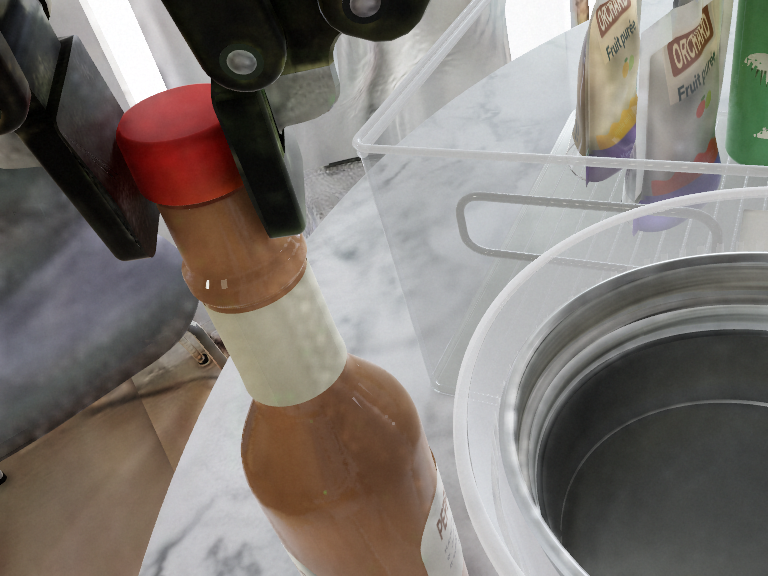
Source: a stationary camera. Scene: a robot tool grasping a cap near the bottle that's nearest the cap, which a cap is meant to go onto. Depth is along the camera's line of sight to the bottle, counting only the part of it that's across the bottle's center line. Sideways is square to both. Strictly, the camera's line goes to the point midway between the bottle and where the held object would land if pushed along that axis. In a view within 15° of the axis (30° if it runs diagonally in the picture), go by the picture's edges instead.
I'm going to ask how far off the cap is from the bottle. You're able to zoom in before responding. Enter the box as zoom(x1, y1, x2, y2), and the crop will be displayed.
zoom(120, 60, 320, 260)
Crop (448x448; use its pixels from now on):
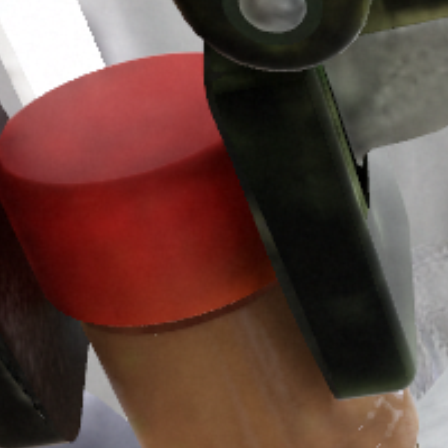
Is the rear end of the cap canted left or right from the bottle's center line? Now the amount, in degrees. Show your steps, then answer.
Lower end at [182, 244]
10 mm back along its center line: [147, 139]
If it were straight, that would be at [137, 141]
The difference has a component of 10.1 px right
At about 12.34 px/mm, that's 10.1 / 12.34 = 0.8 mm
Its rear end leans asin(0.8 / 10) = 5° that way, so its lower end points left
Answer: right, 5°
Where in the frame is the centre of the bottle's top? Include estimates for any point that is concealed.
[196, 257]
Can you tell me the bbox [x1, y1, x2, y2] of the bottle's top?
[72, 188, 321, 333]
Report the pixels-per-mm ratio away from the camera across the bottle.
5.3
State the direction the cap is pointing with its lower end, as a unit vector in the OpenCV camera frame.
[0.13, 0.76, 0.64]
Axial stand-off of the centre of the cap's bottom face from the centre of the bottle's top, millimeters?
1.5 mm
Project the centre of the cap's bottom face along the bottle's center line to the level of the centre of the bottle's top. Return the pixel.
[188, 259]
